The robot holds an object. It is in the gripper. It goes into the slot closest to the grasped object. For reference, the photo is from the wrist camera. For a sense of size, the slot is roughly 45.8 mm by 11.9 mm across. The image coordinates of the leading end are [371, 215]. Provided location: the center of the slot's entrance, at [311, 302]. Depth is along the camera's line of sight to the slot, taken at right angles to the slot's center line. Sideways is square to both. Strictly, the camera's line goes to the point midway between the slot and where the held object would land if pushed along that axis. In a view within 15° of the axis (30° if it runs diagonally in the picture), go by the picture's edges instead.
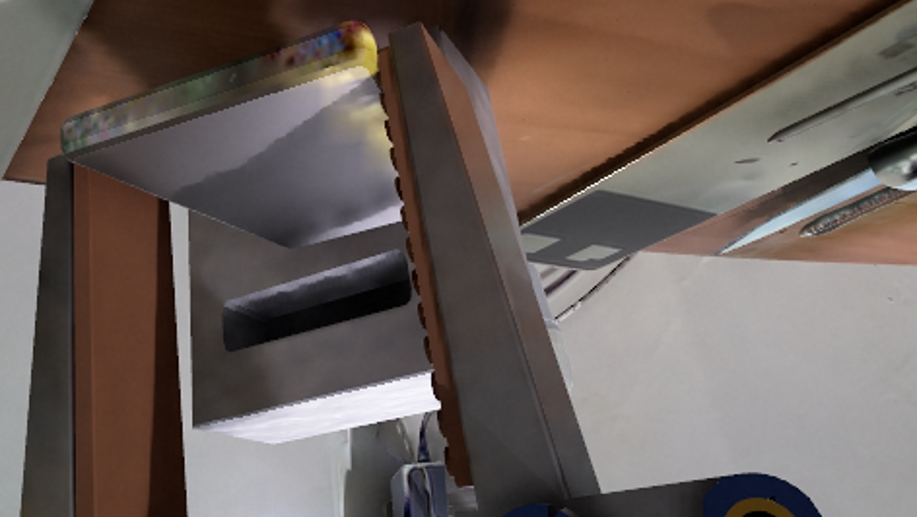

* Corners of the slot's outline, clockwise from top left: [221, 302], [405, 246], [413, 302], [223, 354]
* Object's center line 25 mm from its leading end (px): [322, 179]
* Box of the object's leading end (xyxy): [288, 176, 461, 252]
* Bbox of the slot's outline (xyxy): [221, 246, 413, 354]
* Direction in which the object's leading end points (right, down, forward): [0.39, 0.30, 0.87]
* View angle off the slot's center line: 35°
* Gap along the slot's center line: 5.2 mm
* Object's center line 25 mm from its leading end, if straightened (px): [307, 170]
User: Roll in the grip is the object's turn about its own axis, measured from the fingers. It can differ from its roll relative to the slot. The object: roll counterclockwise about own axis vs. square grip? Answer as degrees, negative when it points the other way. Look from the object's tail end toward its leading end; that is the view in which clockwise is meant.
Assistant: 0
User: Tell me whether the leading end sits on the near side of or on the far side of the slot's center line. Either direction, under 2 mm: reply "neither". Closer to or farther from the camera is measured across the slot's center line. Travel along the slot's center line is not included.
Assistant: Near side
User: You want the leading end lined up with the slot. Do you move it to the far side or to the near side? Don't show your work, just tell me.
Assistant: Far side
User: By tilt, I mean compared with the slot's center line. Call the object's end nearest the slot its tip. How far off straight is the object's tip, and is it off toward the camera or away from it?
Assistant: 9°, away from the camera
